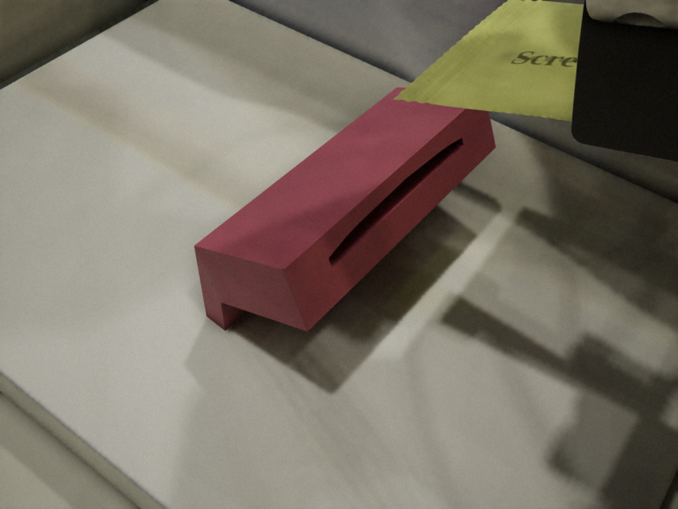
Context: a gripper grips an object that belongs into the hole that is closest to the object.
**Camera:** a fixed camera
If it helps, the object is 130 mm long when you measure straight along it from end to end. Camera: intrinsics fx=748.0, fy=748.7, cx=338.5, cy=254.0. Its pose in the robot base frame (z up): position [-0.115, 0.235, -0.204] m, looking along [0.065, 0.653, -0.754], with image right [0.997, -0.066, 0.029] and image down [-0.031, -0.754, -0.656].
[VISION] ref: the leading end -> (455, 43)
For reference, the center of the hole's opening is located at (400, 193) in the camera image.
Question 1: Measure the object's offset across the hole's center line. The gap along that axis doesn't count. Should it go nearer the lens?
No
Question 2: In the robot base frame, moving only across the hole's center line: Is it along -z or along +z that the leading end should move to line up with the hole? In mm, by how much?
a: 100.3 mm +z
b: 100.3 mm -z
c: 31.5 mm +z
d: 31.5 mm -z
d
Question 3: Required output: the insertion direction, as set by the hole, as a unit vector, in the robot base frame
[-0.68, 0.61, -0.41]
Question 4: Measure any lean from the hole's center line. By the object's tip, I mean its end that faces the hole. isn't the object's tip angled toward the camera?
yes
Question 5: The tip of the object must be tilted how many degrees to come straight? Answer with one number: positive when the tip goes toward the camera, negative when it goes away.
-8°
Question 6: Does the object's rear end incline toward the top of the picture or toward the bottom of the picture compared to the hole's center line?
Down
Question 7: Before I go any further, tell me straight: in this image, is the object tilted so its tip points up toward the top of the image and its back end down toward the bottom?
Yes
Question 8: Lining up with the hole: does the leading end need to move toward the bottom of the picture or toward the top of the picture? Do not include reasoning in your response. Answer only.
Down
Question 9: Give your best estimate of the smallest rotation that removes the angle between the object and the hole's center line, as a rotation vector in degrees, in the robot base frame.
[-5, -8, -3]
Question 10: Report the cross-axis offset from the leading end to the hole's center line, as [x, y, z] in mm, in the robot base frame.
[-0.7, -21.9, -31.5]
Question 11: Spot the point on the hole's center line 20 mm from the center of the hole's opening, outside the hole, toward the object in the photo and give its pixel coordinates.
(464, 202)
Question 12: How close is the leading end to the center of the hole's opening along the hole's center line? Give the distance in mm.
15.6 mm
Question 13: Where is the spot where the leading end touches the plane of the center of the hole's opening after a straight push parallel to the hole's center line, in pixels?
(404, 44)
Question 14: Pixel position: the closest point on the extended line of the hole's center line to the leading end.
(449, 200)
